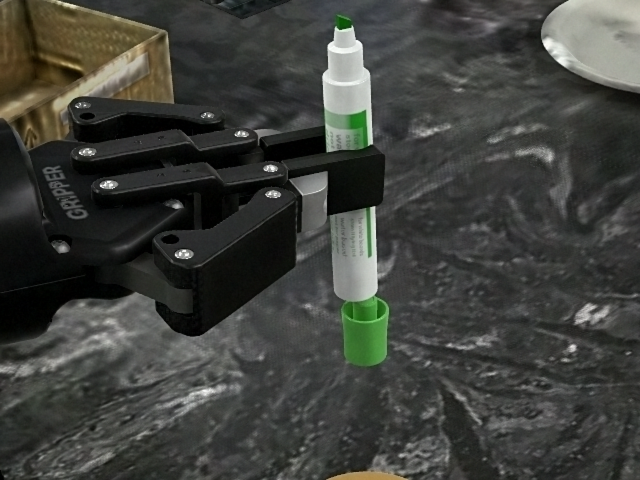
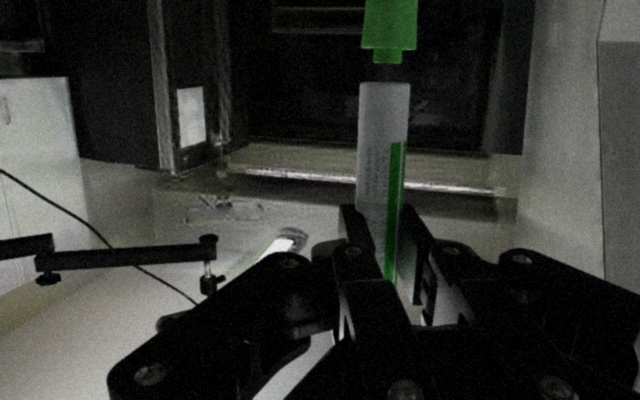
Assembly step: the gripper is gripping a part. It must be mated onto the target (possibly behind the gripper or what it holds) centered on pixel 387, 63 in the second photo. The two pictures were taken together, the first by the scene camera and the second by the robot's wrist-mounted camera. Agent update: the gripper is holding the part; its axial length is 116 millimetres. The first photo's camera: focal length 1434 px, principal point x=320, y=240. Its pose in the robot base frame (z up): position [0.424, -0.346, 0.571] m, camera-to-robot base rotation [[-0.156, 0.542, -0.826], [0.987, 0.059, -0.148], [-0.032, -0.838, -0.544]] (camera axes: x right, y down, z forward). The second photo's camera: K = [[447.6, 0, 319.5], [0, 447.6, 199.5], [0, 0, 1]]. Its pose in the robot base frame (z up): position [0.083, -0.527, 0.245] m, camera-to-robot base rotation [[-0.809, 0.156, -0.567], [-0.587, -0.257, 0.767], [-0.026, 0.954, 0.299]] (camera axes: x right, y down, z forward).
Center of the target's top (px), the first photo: x=364, y=298
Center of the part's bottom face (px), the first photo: x=355, y=290
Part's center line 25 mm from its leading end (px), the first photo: x=353, y=235
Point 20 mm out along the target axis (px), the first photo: x=364, y=256
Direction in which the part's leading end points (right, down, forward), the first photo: [0.05, 0.84, 0.54]
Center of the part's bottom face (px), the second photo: x=385, y=82
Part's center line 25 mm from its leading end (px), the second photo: x=381, y=155
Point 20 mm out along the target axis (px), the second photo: x=383, y=121
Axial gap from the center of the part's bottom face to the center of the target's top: 6.3 mm
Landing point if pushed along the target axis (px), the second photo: x=386, y=63
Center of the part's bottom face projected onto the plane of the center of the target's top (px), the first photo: x=356, y=303
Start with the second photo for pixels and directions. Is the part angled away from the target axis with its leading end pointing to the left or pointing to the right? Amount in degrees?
1° left
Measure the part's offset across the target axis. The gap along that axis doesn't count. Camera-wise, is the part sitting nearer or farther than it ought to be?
nearer
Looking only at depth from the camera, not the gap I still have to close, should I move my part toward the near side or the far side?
Toward the far side.
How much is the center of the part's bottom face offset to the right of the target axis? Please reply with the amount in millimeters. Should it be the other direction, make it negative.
-0.3
